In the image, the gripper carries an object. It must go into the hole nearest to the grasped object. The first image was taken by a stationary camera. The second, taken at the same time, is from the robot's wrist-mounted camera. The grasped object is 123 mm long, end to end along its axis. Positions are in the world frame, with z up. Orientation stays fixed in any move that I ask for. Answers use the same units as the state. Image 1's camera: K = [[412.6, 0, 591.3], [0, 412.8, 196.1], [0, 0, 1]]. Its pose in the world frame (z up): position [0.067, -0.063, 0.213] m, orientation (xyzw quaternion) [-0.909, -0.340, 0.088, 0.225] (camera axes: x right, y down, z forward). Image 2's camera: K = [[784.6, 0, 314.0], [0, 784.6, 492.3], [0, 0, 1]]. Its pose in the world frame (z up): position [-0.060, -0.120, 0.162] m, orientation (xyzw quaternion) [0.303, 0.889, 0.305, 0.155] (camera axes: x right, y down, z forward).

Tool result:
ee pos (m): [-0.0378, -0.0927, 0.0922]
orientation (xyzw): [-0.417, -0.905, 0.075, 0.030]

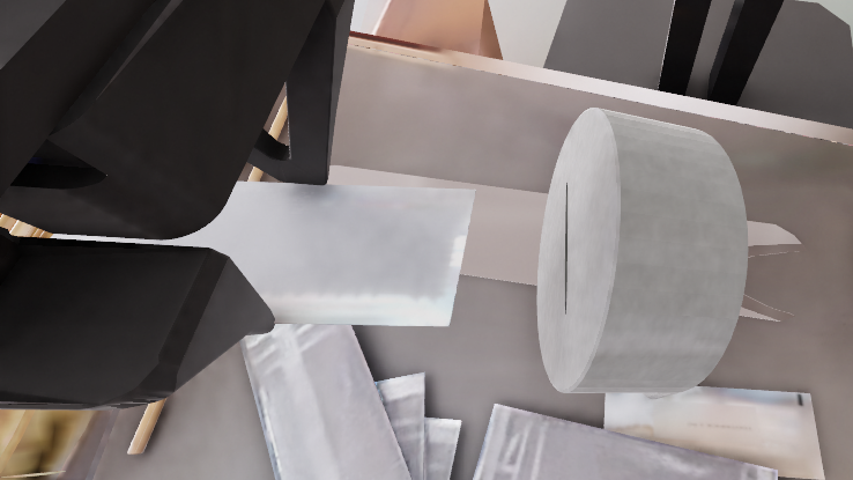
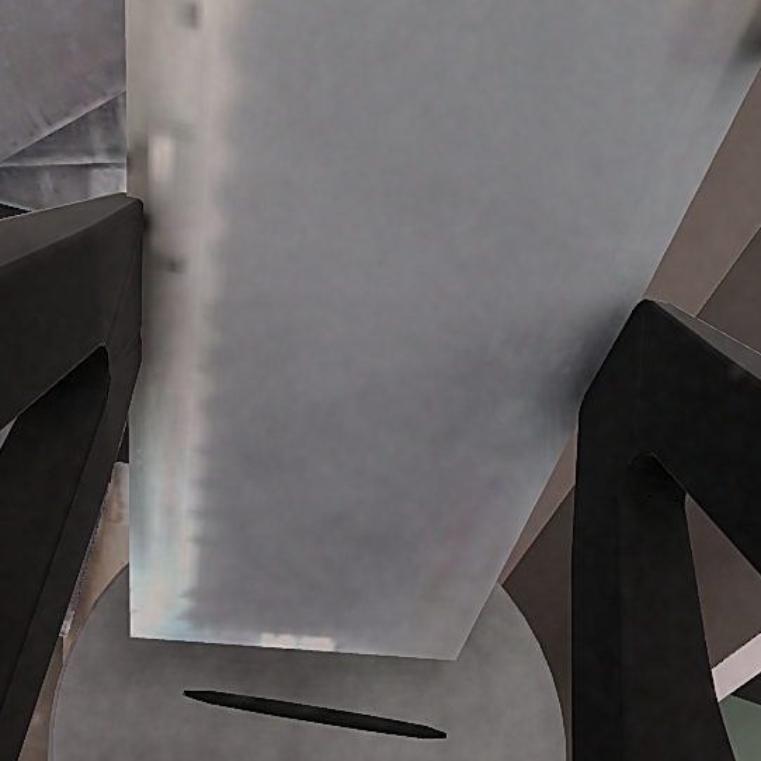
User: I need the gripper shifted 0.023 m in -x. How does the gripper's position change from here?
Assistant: [-0.0230, 0.0000, 0.0000]
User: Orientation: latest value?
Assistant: [-0.417, -0.905, 0.075, 0.030]
